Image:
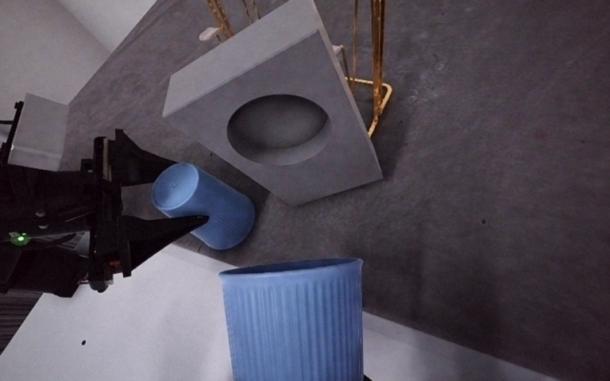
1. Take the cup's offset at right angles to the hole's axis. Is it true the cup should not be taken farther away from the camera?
No

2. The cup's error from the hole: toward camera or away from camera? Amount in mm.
Toward camera, 8.7 mm.

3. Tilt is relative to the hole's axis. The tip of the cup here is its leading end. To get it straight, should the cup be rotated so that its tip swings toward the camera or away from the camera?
Away from the camera
